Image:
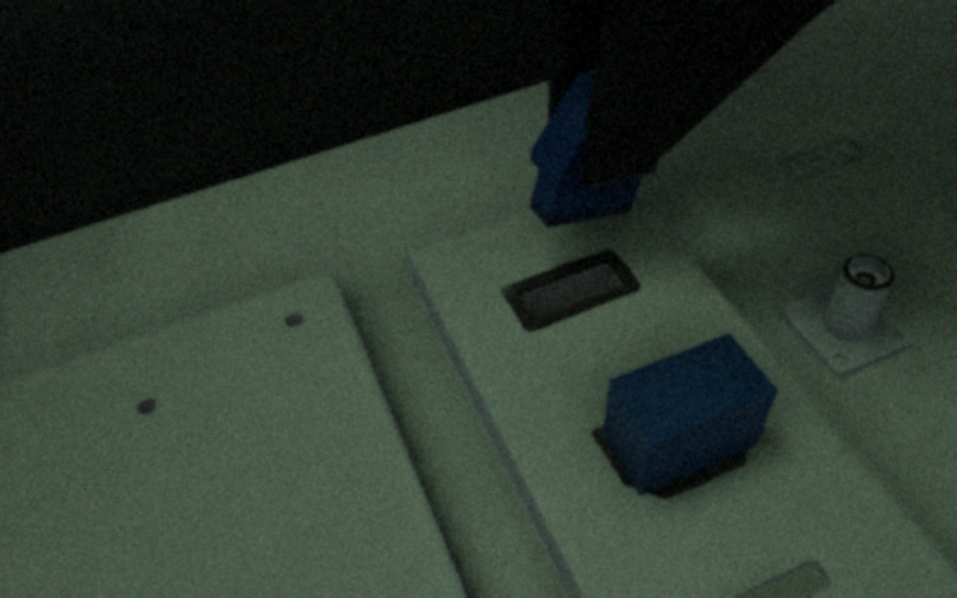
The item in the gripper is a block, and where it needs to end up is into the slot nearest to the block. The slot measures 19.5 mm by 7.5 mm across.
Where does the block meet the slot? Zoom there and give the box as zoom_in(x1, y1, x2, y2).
zoom_in(470, 150, 680, 360)
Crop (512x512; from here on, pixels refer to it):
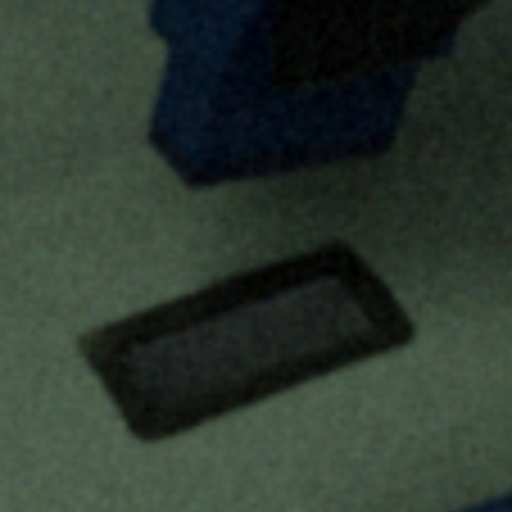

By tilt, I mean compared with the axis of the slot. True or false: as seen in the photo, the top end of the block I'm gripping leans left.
False

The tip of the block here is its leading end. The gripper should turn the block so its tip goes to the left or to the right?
So the tip goes to the right.

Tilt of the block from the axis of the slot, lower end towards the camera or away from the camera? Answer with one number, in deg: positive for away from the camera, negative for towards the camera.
-10

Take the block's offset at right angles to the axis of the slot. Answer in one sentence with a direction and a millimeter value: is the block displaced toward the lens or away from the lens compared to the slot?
It is displaced 7.8 mm away from the lens.

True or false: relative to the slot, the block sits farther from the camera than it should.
True

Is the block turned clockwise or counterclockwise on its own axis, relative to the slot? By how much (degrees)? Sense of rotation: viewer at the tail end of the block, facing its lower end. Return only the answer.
4° counterclockwise

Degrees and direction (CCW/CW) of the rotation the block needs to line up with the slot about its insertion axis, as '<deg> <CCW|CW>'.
4 CW

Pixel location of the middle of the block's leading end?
(269, 145)

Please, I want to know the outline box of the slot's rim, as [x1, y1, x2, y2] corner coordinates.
[115, 265, 380, 412]

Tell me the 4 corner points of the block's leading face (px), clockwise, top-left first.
(145, 138), (344, 105), (390, 153), (188, 189)

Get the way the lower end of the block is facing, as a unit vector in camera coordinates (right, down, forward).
[-0.16, 0.75, 0.65]

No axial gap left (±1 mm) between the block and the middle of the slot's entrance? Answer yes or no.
No

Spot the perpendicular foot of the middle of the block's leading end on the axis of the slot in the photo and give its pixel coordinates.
(249, 218)

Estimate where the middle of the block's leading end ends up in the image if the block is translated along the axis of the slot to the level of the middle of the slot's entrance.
(266, 265)
